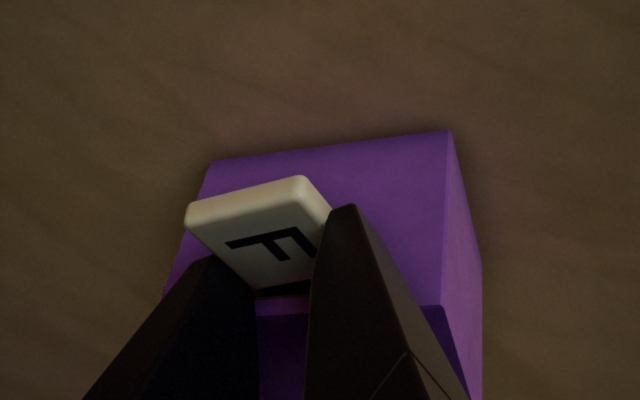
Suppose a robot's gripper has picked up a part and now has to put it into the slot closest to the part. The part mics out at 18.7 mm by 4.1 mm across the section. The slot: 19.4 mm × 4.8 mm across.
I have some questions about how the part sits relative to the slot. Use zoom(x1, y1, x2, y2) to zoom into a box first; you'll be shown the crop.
zoom(200, 130, 470, 400)
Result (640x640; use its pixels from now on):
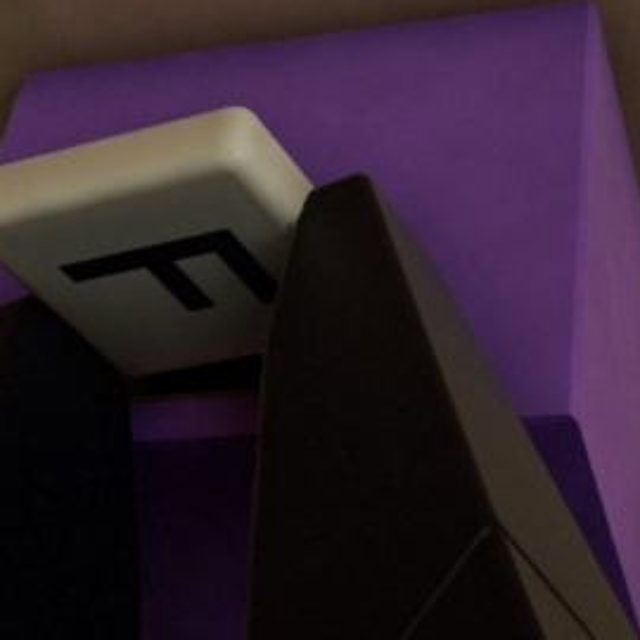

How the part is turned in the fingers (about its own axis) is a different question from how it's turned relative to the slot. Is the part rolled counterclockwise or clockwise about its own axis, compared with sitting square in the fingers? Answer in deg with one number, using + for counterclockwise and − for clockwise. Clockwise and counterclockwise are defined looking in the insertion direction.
-8.5

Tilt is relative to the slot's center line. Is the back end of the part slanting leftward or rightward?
It slants leftward.

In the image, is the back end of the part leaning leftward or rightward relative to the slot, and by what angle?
Leftward, 12.7°

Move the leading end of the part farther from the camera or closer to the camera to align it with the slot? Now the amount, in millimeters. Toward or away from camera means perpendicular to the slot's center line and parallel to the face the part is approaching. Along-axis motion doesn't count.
0 mm

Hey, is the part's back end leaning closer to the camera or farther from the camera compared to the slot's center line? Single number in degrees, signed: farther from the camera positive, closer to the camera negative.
-3.5

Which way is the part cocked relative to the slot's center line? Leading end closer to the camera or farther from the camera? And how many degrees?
farther, 3.5°
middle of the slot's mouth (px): (266, 357)
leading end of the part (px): (255, 332)
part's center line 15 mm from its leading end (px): (129, 199)
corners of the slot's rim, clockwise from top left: (132, 339), (419, 315), (412, 376), (116, 398)
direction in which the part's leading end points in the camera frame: [0.46, 0.56, 0.69]
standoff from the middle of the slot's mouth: 3 mm
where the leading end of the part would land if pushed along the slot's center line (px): (269, 361)
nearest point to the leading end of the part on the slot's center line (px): (252, 327)
